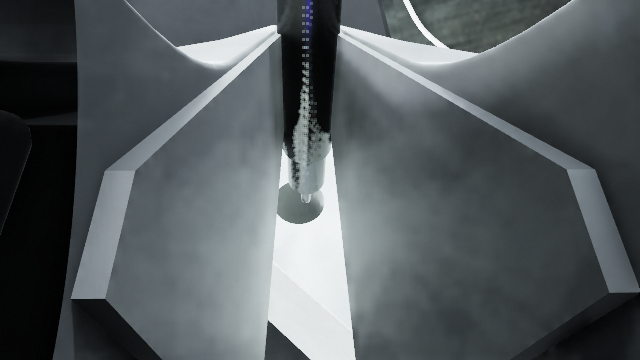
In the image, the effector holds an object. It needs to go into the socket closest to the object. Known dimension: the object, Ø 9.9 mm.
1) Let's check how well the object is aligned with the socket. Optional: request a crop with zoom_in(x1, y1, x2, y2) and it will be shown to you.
zoom_in(180, 60, 400, 280)
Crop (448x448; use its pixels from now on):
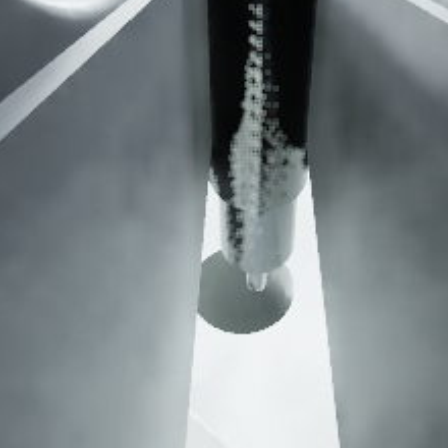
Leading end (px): (256, 285)
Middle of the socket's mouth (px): (242, 288)
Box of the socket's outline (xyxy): [189, 245, 294, 334]
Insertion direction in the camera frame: [-0.02, 0.56, 0.83]
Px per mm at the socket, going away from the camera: 7.1
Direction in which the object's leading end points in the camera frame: [-0.03, 0.54, 0.84]

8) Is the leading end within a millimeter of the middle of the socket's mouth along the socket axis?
No
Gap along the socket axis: 5.9 mm
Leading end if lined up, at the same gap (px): (241, 261)
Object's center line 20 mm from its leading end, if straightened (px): (255, 178)
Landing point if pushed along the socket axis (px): (256, 312)

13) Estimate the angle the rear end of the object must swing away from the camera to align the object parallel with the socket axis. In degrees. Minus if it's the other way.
1.6

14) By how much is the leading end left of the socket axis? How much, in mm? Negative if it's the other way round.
-1.7

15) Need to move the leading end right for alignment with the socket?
No

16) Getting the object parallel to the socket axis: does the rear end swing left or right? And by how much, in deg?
0.9 deg left

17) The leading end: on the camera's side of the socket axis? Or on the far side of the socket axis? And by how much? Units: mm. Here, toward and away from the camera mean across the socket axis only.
3.3 mm to the camera's side
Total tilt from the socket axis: 1.8 deg
